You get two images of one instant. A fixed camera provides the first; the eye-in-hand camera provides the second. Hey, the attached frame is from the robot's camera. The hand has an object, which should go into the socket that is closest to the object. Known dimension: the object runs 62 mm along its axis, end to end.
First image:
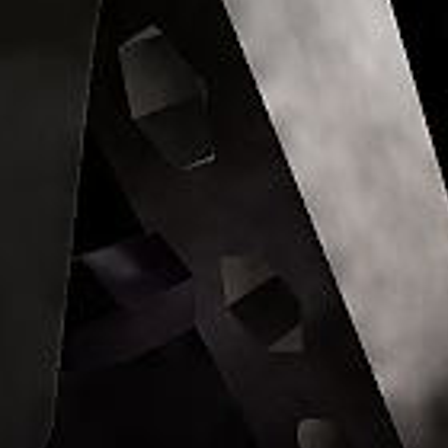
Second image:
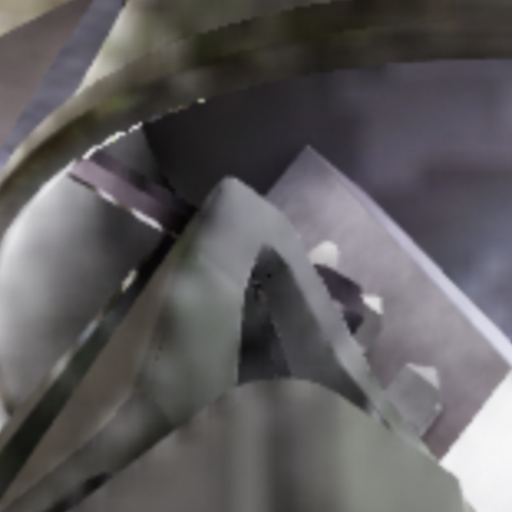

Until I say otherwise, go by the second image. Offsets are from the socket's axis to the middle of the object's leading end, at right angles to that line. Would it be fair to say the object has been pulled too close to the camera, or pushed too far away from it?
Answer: pulled
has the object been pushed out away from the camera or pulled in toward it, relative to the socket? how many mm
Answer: pulled in toward the camera, 8.0 mm
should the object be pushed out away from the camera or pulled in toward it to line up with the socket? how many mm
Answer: pushed out away from the camera, 8.0 mm
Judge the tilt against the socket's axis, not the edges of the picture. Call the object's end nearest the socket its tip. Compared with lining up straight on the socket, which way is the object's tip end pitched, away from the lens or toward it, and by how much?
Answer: Away from the lens, 5°
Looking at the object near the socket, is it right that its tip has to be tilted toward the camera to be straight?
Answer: Yes
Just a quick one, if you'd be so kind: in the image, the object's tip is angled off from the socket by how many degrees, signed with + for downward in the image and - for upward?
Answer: -6°
